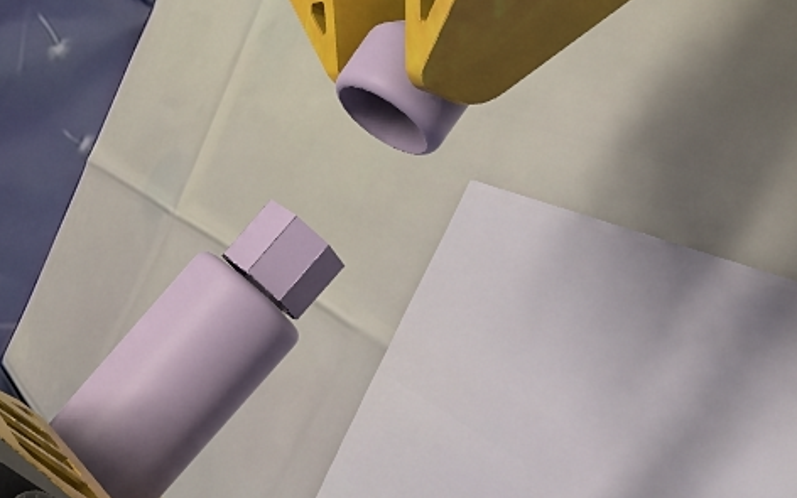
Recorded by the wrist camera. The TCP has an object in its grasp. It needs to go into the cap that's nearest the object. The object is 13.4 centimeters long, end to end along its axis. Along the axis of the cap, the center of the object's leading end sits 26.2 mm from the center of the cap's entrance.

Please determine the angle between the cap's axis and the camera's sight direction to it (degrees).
71
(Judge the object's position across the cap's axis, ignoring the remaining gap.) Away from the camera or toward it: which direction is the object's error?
Toward the camera.
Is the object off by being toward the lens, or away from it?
Toward the lens, 12.2 mm.
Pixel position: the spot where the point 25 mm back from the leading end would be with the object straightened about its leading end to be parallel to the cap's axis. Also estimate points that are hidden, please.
(215, 361)
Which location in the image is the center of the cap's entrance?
(382, 120)
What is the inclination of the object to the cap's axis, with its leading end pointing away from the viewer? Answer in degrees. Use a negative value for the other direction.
-1
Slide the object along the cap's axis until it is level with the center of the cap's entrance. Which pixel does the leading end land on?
(399, 100)
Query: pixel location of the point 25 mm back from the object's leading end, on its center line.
(202, 350)
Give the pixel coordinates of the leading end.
(305, 234)
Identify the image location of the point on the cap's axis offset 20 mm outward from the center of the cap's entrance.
(316, 214)
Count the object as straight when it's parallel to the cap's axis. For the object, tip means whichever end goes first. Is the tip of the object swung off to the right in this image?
Yes.
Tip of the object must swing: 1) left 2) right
1
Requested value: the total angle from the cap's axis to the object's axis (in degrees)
6
